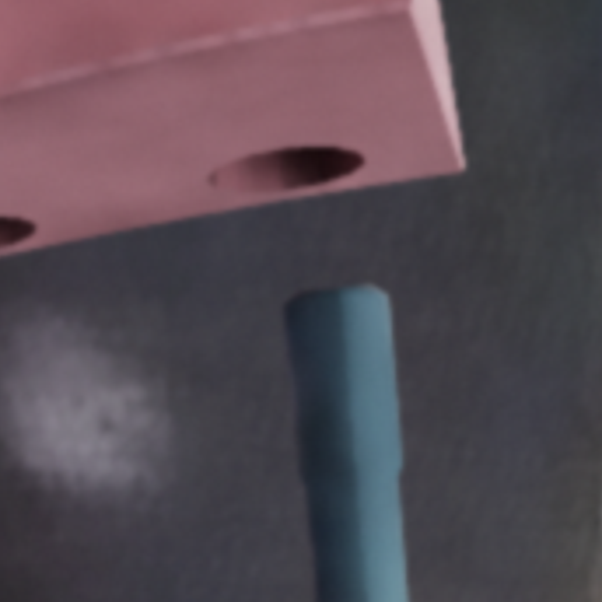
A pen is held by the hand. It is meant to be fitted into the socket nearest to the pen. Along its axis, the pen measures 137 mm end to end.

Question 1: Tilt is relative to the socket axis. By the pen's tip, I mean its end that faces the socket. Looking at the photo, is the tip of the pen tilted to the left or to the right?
To the right.

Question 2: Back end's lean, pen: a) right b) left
b

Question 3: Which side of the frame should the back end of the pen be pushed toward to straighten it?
Right

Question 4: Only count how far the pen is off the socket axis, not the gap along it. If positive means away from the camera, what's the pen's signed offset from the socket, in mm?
+9.1 mm

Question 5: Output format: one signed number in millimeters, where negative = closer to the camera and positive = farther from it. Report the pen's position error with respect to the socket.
9.1

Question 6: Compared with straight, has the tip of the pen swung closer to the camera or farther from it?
closer

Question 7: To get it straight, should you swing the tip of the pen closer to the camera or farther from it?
farther

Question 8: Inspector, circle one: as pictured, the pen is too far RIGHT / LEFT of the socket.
Right

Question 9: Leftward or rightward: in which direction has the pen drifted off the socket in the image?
Rightward
